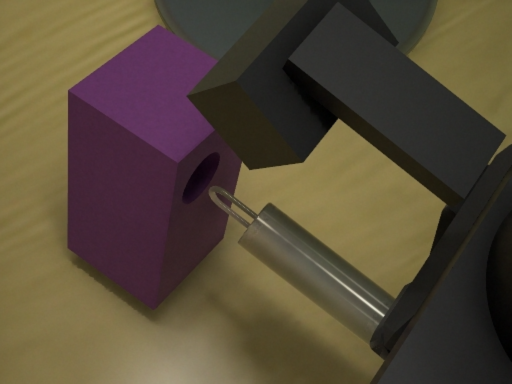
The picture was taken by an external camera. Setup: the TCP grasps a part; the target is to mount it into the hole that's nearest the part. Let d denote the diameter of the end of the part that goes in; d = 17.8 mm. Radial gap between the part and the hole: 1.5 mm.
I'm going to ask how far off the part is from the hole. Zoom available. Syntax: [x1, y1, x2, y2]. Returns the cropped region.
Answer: [110, 90, 350, 330]
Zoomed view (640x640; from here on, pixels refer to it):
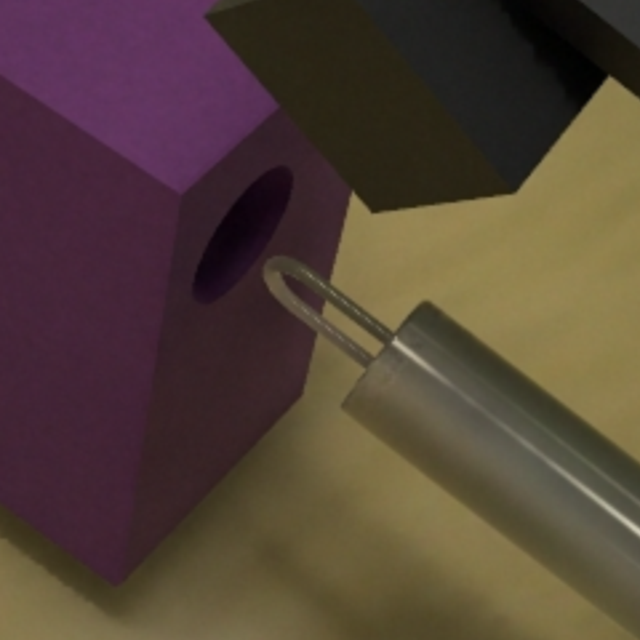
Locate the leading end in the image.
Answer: (265, 263)
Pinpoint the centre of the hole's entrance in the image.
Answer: (243, 235)
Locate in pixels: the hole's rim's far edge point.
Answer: (264, 249)
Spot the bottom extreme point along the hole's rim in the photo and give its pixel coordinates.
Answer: (197, 304)
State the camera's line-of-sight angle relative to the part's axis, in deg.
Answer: 84 degrees
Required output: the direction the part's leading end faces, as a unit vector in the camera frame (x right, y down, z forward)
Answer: [-0.79, -0.61, 0.07]
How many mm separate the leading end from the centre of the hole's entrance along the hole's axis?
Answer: 4.7 mm
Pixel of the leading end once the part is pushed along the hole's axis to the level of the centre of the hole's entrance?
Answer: (235, 243)
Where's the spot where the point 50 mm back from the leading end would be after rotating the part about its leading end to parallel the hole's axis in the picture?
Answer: (597, 483)
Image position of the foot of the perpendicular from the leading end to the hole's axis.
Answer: (272, 255)
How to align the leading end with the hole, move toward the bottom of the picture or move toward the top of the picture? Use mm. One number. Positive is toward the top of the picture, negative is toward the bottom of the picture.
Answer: 1.4
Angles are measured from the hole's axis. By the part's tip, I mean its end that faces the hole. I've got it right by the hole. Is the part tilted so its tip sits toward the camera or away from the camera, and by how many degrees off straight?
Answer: Tip toward the camera, 11°
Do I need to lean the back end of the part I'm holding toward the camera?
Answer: Yes.
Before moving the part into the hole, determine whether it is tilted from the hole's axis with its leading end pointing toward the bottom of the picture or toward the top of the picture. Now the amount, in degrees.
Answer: Up, 4 degrees
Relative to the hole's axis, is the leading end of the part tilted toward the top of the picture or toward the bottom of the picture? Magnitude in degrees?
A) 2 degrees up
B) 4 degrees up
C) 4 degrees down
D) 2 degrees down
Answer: B
